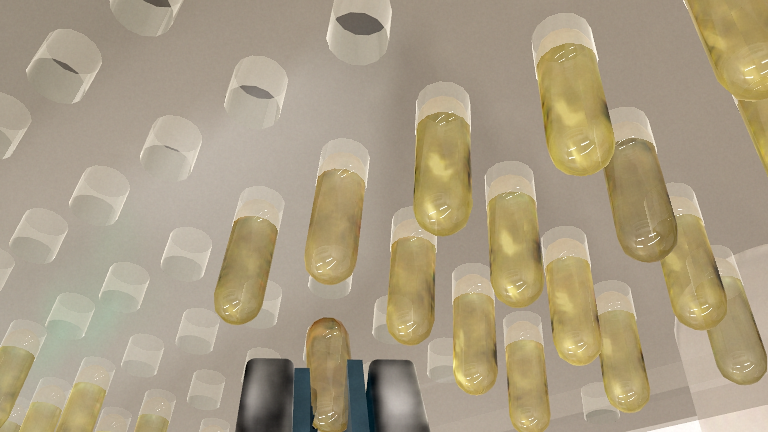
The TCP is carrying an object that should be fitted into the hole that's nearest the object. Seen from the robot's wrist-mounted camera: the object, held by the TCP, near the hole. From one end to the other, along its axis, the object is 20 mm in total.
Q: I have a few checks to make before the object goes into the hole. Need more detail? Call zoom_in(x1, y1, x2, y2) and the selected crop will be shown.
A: zoom_in(210, 192, 450, 432)
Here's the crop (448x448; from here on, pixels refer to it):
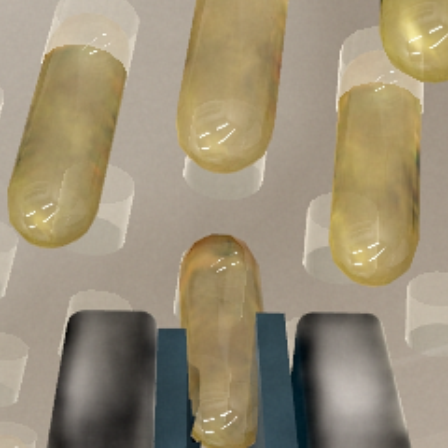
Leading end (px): (217, 247)
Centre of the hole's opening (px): (222, 177)
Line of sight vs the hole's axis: 55 degrees
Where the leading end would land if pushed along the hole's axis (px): (225, 192)
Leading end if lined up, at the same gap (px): (215, 232)
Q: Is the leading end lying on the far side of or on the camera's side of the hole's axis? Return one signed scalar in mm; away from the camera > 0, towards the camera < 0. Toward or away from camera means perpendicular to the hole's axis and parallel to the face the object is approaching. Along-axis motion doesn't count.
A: 2.0
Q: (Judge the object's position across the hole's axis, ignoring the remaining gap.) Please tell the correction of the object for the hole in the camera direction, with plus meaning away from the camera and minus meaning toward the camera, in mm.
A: -2.0 mm
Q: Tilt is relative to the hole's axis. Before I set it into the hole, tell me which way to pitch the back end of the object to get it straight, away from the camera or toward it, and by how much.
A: Away from the camera by 18°
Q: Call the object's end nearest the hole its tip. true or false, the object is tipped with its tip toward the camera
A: false
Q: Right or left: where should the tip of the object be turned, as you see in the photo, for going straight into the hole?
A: right
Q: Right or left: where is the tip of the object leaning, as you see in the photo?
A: left
